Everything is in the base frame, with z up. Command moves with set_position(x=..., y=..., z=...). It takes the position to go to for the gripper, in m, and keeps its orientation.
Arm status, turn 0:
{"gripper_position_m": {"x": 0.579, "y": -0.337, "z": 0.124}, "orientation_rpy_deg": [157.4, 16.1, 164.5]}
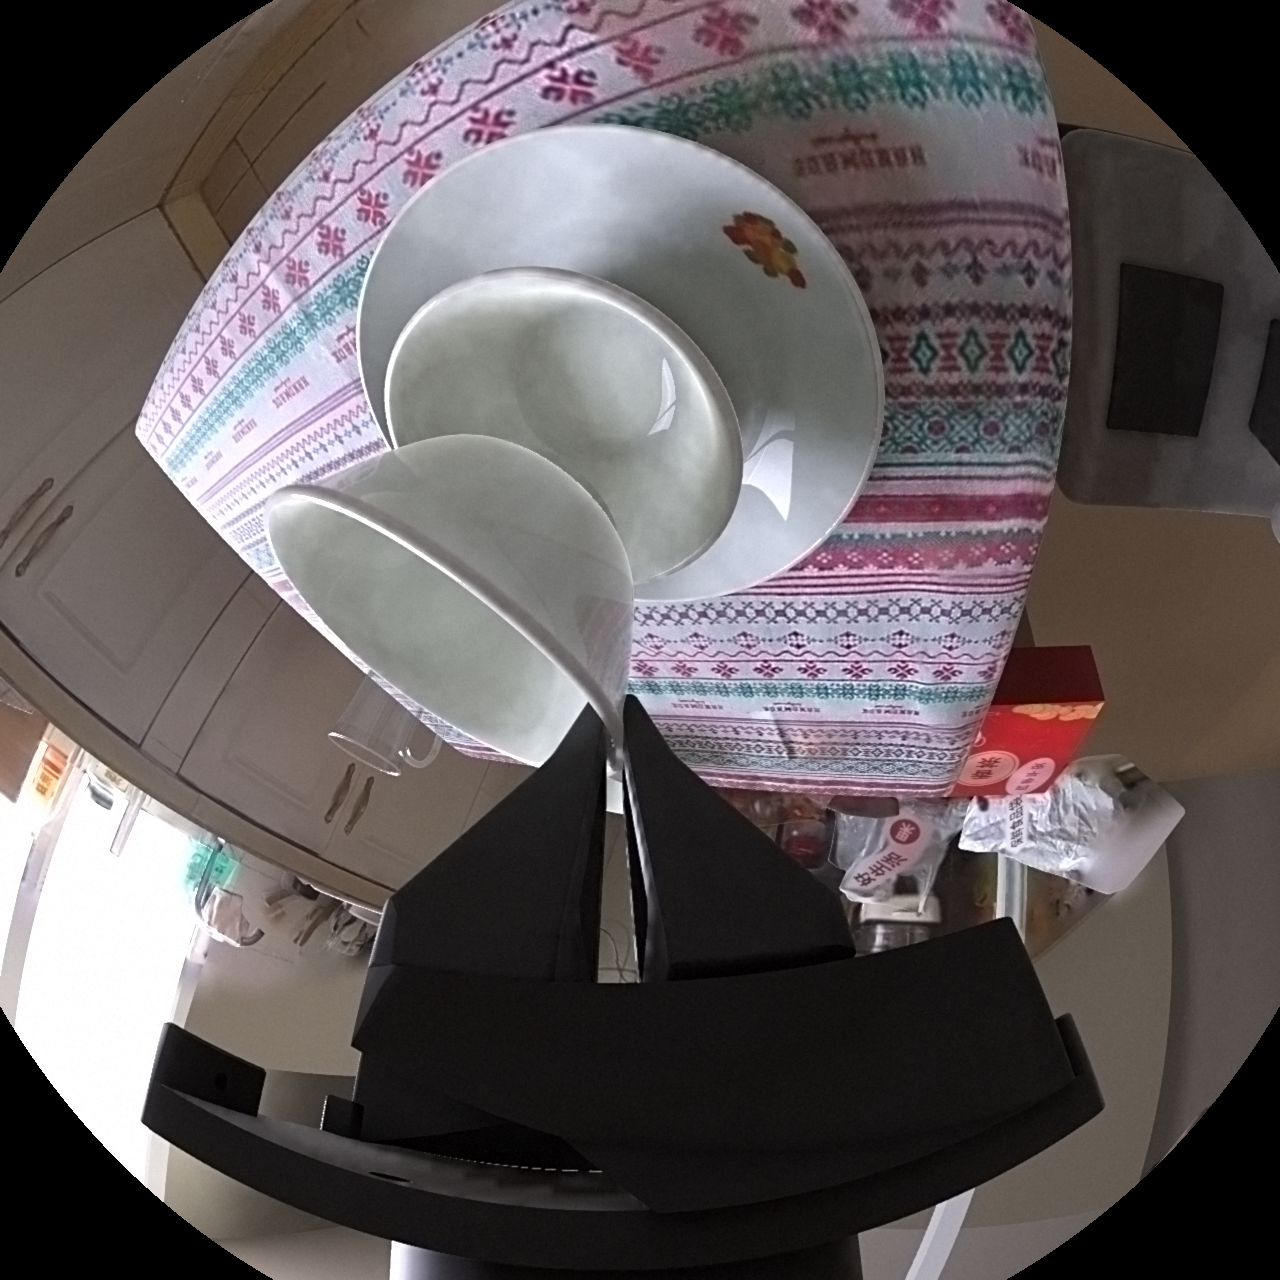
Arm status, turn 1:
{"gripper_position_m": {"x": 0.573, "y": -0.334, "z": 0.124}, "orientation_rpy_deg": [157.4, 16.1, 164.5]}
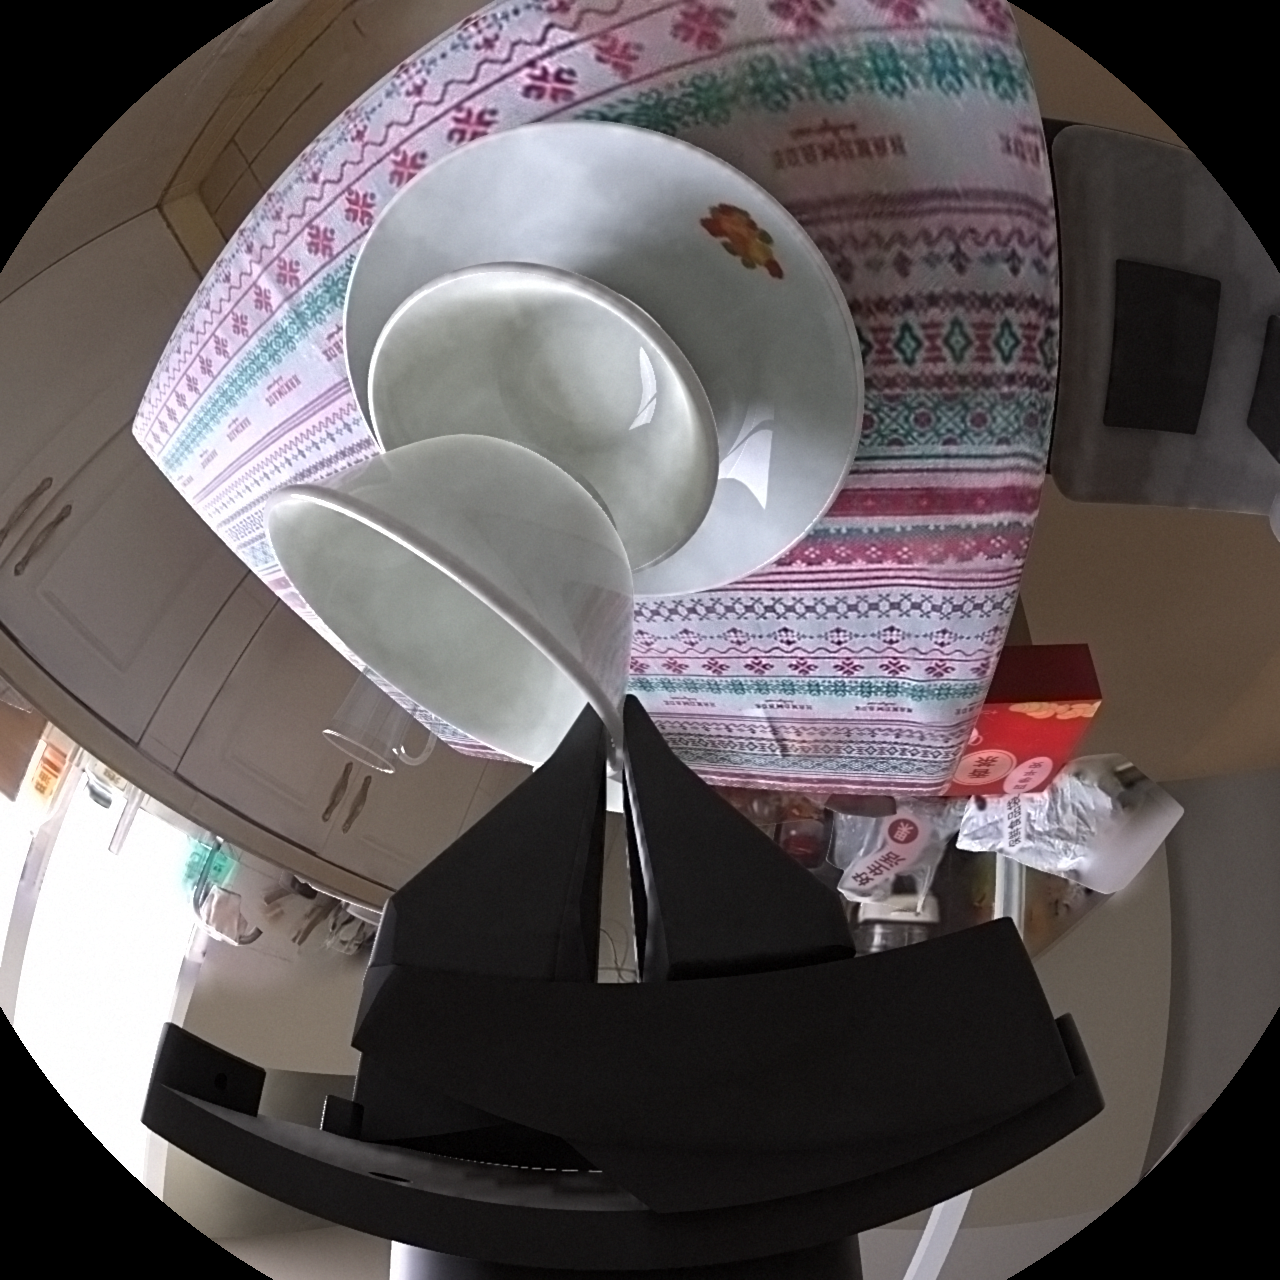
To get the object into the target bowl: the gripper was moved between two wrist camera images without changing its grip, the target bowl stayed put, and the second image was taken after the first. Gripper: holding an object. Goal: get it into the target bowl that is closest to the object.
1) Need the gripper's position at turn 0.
{"x": 0.579, "y": -0.337, "z": 0.124}
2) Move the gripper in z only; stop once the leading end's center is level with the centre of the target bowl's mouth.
set_position(x=0.573, y=-0.334, z=0.117)
